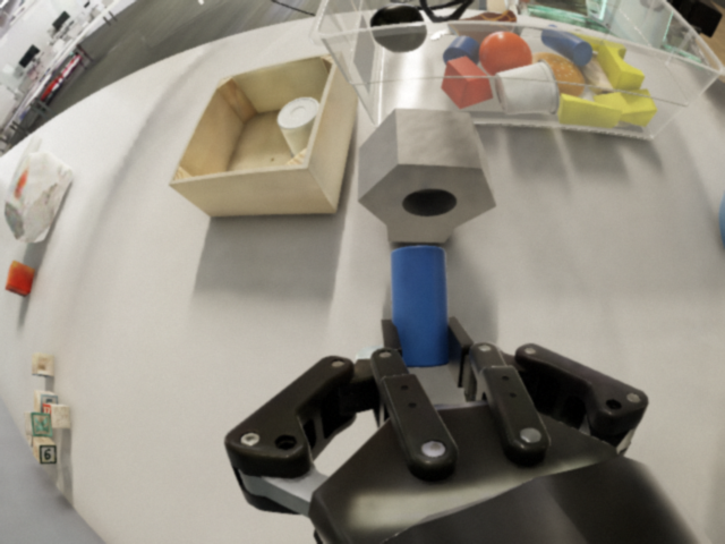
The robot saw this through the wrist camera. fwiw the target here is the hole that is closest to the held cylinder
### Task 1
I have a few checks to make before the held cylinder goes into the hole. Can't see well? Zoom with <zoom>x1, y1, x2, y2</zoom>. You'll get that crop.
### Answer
<zoom>230, 110, 530, 410</zoom>
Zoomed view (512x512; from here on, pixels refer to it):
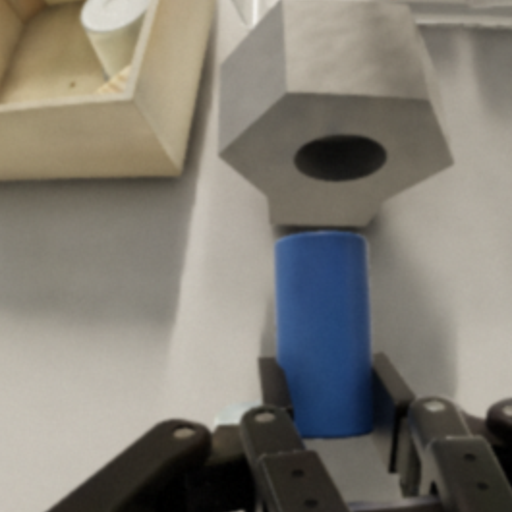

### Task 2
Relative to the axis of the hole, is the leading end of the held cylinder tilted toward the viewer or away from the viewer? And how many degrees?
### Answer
Toward, 9 degrees

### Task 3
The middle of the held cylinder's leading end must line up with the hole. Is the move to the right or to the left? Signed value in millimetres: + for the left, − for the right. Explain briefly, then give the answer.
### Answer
Leading end at (320, 241), hole at (340, 159)
Gap along the axis ≈ 29.3 mm
Pushed straight in, it lands at (316, 158)
Its miss has a component of 24.0 px to the left
Scale that way ≈ 3.05 px/mm
Offset = 24.0 / 3.05 = 7.9 mm
Answer: -7.9
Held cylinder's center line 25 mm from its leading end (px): (323, 324)
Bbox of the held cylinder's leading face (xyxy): [273, 230, 367, 251]
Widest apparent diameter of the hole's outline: 93 px
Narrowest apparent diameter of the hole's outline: 46 px
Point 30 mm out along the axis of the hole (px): (346, 245)
